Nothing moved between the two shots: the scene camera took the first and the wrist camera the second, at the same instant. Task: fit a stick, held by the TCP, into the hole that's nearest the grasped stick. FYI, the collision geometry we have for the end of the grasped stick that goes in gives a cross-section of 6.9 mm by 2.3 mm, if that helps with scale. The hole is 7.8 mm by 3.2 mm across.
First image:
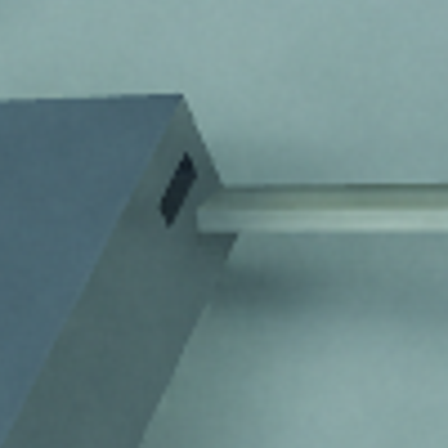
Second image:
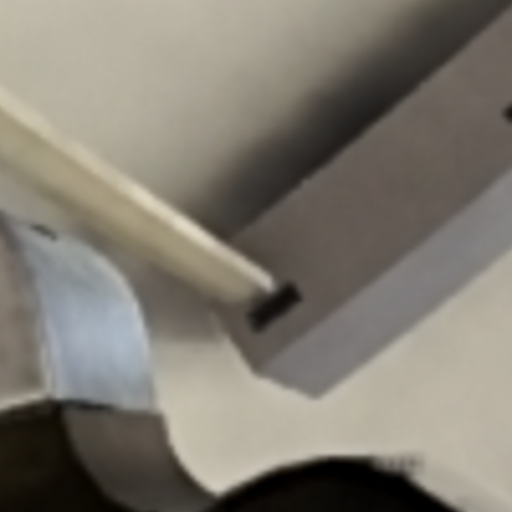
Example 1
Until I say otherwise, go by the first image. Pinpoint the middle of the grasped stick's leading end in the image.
(211, 208)

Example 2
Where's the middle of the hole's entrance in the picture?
(178, 189)

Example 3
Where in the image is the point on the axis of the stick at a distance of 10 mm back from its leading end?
(306, 208)

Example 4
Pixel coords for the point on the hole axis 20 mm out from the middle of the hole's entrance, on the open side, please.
(373, 186)

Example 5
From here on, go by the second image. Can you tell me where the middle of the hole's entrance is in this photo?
(273, 307)

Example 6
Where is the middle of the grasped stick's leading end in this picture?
(249, 290)

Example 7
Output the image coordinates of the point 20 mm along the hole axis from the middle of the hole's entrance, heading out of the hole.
(237, 286)

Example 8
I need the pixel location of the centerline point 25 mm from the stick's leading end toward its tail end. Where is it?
(201, 258)

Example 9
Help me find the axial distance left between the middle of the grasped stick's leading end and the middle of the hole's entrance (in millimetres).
1.8

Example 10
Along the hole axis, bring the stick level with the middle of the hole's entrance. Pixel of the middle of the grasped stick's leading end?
(252, 292)

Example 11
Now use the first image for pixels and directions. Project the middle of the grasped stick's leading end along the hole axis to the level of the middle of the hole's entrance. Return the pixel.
(195, 208)

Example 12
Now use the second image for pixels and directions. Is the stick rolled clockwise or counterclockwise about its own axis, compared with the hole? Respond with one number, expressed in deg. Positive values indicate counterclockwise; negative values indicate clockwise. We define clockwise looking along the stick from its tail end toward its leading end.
-21

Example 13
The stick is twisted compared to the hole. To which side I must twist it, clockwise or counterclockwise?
Counterclockwise

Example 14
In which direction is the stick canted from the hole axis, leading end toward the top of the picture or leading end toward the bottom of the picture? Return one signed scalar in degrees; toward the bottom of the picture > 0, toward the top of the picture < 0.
0

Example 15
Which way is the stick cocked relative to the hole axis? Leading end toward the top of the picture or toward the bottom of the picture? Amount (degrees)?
0 degrees

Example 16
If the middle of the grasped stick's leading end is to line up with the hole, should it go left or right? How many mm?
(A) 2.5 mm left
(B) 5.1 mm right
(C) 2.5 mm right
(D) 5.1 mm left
C

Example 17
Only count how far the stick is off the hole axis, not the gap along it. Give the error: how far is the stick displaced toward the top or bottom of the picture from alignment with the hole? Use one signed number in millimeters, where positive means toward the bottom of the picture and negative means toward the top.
-2.9 mm

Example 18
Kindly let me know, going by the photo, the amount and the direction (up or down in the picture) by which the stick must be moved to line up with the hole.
Down, 2.9 mm

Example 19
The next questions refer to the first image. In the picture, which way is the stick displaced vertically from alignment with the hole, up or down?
Down

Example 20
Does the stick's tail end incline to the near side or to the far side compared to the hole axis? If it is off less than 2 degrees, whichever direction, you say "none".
none
